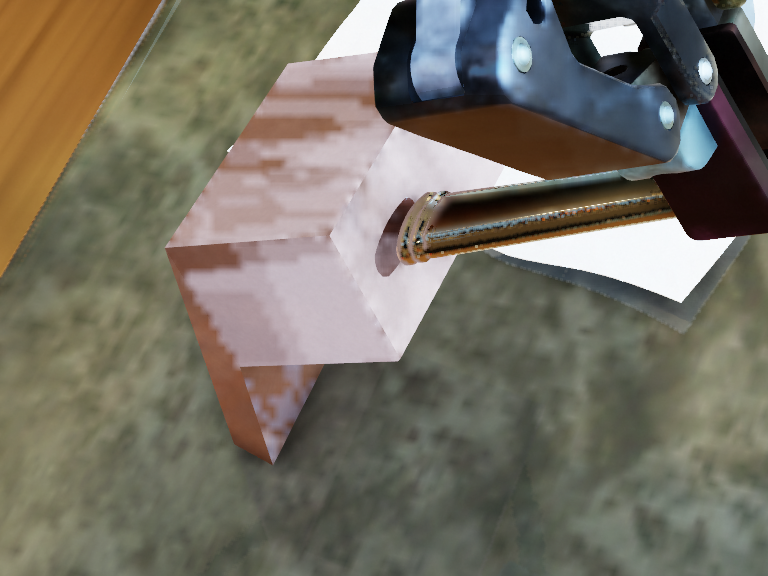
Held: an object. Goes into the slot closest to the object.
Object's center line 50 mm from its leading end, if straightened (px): (604, 215)
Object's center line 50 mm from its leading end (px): (597, 201)
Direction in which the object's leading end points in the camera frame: [-0.79, 0.11, 0.60]

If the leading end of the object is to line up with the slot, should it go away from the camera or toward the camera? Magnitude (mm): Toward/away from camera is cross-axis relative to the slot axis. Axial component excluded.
Away, 1.1 mm

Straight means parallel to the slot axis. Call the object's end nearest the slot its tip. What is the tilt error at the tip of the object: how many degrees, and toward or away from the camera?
2° away from the camera

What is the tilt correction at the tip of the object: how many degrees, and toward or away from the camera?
2° toward the camera
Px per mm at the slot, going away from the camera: 2.4
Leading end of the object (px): (410, 230)
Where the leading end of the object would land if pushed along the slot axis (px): (393, 231)

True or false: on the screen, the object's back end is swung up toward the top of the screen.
True

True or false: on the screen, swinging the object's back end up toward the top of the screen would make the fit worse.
True
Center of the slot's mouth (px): (396, 237)
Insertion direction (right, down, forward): [-0.82, 0.05, 0.56]
